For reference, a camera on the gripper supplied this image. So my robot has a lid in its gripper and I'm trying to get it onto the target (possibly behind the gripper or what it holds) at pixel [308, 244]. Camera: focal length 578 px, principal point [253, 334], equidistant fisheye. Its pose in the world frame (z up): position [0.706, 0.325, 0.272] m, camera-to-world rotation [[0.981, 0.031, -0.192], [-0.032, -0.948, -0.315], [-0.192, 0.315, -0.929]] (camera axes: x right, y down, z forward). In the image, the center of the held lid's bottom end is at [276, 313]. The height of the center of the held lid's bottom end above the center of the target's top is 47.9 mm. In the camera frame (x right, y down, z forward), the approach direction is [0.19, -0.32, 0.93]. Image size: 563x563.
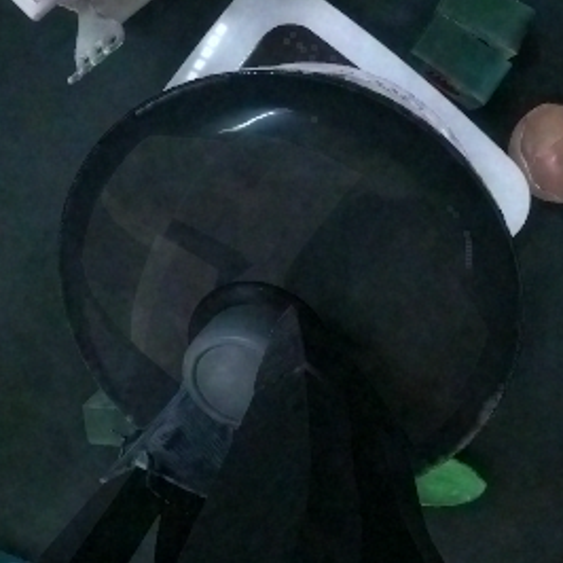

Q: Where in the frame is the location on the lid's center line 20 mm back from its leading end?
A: [252, 359]

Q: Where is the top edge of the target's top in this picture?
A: [310, 61]

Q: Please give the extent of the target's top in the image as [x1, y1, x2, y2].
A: [137, 62, 488, 409]

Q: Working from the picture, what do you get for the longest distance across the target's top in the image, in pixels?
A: 354 px

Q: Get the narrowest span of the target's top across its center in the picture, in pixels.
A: 345 px

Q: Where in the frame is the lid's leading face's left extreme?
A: [72, 291]

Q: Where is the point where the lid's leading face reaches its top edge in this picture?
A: [259, 66]

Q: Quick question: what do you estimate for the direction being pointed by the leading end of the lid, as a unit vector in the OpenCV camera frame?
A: [0.29, -0.52, 0.80]

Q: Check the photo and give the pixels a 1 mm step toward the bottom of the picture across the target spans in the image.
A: 3.1

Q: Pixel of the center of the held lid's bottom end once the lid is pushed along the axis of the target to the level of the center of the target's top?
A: [299, 271]

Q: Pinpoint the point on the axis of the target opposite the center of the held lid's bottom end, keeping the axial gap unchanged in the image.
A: [288, 278]

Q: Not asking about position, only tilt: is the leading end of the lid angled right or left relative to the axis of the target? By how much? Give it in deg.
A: right, 6 deg

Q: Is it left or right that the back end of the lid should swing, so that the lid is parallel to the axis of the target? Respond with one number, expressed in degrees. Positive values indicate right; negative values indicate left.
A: +6

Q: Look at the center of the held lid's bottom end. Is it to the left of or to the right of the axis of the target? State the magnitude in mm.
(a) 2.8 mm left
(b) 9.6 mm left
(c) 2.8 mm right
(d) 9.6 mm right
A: a

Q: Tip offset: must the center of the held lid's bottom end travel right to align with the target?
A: yes

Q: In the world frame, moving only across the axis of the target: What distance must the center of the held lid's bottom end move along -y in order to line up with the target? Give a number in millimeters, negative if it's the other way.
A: -8.7

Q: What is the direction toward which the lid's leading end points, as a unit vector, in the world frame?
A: [0.11, 0.24, -0.97]

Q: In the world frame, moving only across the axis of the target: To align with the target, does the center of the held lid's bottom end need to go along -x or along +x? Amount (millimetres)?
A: +x, 3.1 mm

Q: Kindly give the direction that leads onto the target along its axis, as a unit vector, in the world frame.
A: [0.00, 0.00, -1.00]

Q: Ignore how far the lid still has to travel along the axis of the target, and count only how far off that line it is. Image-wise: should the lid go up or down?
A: Up

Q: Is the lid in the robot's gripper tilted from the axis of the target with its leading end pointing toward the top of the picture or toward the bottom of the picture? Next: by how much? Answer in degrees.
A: up, 14 deg

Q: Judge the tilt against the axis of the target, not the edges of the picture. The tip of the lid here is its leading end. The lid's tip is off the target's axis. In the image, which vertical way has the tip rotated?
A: Up

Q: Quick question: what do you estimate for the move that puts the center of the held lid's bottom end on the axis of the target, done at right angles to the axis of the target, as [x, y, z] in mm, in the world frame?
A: [3.1, 8.7, 0.0]
